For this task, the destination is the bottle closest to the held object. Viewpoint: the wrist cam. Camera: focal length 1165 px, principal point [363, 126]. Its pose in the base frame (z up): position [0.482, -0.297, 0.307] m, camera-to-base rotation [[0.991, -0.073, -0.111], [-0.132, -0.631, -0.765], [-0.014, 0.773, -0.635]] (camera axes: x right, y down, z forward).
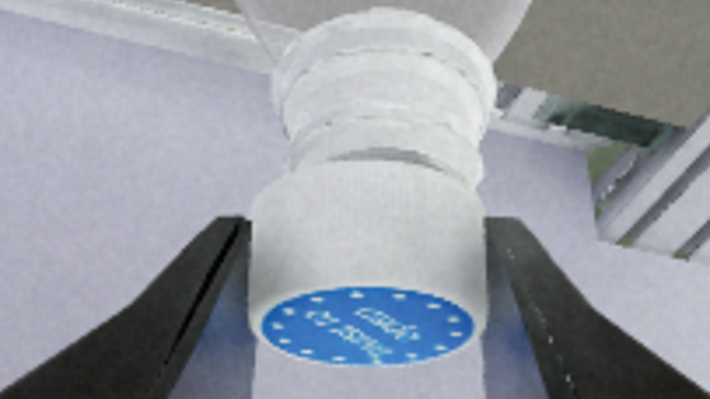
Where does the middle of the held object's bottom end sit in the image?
[367, 217]

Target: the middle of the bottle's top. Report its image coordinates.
[383, 206]

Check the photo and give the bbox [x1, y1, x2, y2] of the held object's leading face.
[250, 159, 485, 265]

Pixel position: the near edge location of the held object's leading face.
[367, 159]

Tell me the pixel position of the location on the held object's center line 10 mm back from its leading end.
[367, 288]

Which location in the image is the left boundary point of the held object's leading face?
[250, 216]

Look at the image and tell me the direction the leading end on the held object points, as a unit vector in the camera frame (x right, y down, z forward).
[0.01, -0.85, 0.52]

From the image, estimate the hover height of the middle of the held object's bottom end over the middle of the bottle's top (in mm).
3.6

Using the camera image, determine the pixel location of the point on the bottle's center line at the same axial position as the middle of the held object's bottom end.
[383, 229]

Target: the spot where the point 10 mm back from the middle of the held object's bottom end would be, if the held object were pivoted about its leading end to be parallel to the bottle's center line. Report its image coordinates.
[366, 283]

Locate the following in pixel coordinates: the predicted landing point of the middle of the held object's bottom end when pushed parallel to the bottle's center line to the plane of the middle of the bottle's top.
[368, 194]

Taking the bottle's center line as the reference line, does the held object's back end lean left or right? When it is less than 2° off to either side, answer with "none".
none

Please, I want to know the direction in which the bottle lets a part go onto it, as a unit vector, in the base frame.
[0.00, 0.00, -1.00]

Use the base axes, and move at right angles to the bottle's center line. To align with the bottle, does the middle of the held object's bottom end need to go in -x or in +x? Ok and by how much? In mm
1.7 mm +x

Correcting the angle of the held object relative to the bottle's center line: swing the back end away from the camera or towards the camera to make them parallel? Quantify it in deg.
8° towards

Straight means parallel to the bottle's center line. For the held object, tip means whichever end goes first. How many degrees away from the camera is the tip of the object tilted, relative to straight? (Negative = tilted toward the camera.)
-8°

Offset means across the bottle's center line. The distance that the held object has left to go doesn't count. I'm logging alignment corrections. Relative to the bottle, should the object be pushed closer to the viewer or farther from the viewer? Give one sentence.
It should be pushed farther from the viewer.
